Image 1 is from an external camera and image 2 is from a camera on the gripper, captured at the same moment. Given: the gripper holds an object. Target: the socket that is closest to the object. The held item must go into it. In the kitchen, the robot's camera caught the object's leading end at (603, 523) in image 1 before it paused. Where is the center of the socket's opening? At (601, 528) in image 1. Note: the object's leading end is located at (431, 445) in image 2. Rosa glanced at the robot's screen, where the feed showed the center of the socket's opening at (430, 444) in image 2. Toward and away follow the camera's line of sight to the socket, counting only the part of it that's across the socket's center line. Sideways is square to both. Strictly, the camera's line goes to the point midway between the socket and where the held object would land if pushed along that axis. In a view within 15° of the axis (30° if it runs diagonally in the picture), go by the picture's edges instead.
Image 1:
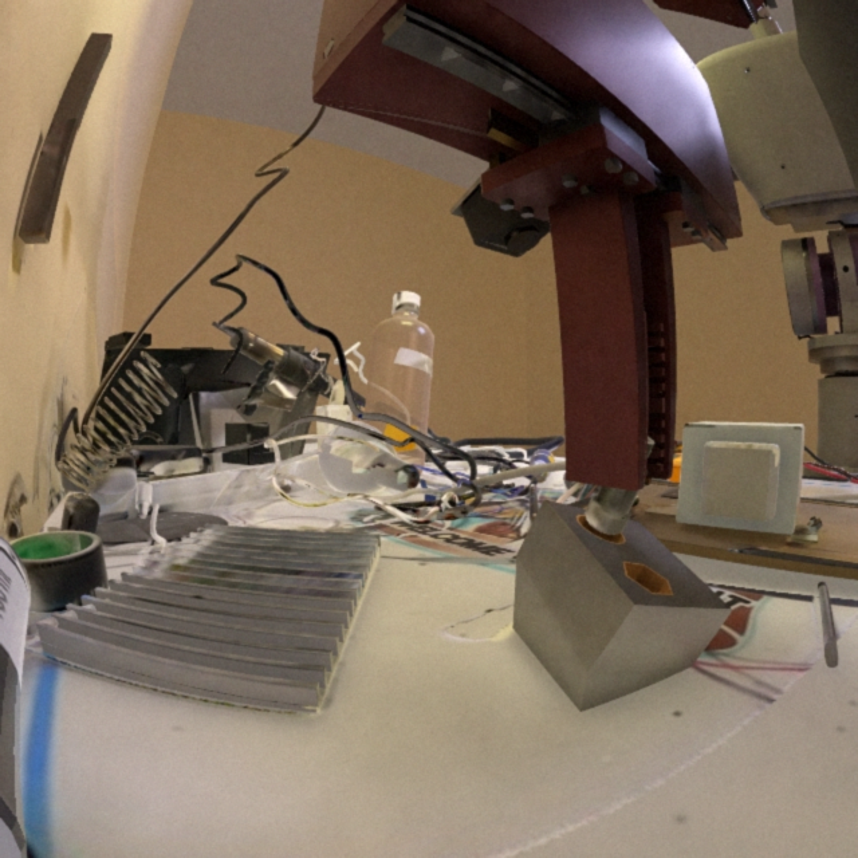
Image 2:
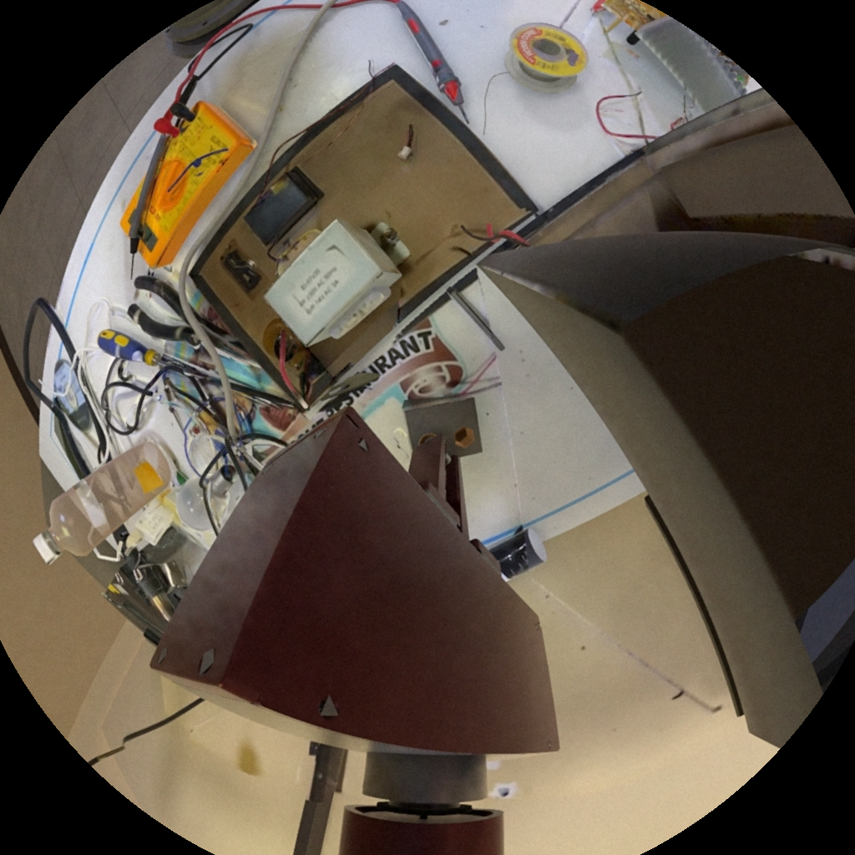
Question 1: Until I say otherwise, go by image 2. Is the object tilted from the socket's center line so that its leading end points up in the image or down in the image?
Up
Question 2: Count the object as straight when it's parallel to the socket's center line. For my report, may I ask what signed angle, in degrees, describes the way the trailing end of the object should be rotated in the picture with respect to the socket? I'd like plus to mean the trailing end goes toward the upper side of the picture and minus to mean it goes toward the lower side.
+6.3°
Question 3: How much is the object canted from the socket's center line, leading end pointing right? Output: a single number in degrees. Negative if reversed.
-8.8
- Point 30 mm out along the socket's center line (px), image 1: (646, 434)
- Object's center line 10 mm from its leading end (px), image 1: (617, 494)
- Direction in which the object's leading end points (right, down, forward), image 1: [-0.23, 0.89, 0.40]
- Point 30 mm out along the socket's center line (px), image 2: (438, 455)
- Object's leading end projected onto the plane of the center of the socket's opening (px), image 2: (430, 445)
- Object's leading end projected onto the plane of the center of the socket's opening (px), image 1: (600, 529)
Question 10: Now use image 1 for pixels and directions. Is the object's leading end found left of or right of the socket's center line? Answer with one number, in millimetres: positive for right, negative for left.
0
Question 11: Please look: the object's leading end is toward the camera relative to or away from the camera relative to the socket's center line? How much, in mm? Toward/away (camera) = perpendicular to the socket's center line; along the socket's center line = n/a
0 mm
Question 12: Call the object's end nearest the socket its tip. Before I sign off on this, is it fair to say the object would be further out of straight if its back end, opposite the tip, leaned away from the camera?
No
